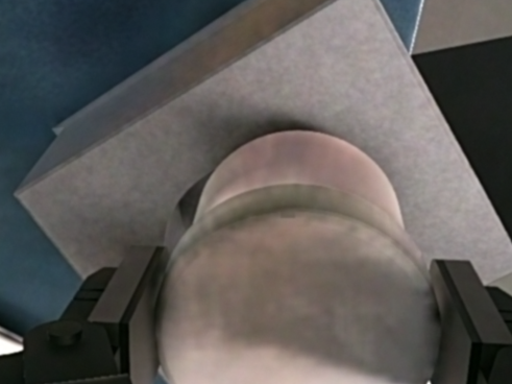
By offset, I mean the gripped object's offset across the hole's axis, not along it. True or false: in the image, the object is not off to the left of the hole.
True

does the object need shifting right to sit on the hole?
no

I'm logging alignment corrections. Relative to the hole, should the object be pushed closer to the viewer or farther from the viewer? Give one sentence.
It should be pushed farther from the viewer.

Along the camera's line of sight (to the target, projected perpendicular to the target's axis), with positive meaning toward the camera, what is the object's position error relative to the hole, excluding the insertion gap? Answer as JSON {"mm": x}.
{"mm": 14.1}

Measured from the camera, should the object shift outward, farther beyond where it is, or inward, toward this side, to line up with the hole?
Outward
